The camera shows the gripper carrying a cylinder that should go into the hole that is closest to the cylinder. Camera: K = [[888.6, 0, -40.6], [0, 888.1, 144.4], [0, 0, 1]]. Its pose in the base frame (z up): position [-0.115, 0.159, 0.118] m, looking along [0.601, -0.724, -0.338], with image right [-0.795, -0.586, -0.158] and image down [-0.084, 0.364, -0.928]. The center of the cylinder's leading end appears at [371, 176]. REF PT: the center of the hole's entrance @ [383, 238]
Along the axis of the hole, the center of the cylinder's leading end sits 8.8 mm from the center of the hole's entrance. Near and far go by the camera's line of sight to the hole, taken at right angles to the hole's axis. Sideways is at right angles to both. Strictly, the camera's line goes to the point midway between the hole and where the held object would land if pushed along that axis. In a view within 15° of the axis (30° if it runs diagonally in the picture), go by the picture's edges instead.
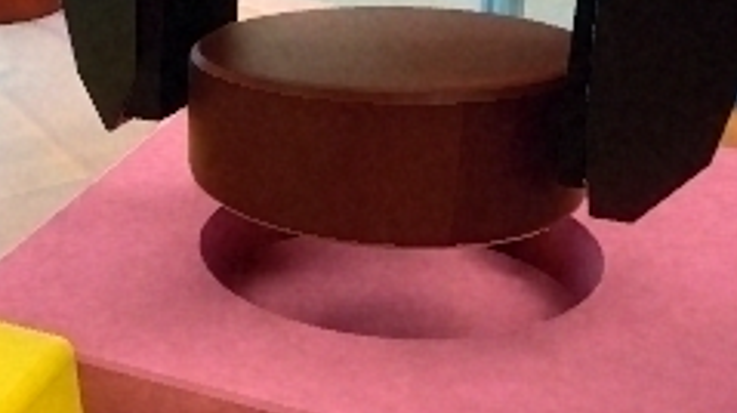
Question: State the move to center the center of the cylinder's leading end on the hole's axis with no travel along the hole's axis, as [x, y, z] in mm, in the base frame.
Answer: [-1.1, -1.4, 0.0]
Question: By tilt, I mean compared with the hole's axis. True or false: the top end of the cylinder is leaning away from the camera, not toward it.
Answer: True
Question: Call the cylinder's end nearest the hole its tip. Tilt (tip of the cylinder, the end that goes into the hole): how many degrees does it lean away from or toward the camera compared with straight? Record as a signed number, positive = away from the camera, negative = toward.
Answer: -2.3°
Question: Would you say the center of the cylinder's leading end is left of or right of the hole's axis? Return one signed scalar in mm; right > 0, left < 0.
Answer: -1.4
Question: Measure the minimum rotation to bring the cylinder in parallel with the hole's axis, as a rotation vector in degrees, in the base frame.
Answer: [-3, 3, 0]
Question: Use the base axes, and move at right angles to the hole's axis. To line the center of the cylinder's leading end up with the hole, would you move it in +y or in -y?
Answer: -y
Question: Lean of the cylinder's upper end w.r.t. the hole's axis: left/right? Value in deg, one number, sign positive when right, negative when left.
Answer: 3.6
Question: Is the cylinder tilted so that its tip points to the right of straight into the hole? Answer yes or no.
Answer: no
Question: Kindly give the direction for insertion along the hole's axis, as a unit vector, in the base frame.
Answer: [0.00, 0.00, -1.00]
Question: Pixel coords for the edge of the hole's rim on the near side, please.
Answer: [385, 338]
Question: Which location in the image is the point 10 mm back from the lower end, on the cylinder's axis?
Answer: [376, 96]
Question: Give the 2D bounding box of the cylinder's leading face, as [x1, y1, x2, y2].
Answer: [190, 121, 583, 256]
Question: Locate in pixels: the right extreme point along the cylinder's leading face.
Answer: [581, 190]
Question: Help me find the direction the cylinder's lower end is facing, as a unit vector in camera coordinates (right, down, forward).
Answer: [0.09, 0.94, 0.33]
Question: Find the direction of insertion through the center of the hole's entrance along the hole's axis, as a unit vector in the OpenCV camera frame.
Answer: [0.16, 0.93, 0.34]
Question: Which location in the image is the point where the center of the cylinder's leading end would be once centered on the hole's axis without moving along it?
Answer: [384, 172]
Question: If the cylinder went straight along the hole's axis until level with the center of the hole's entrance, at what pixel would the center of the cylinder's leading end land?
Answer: [371, 242]
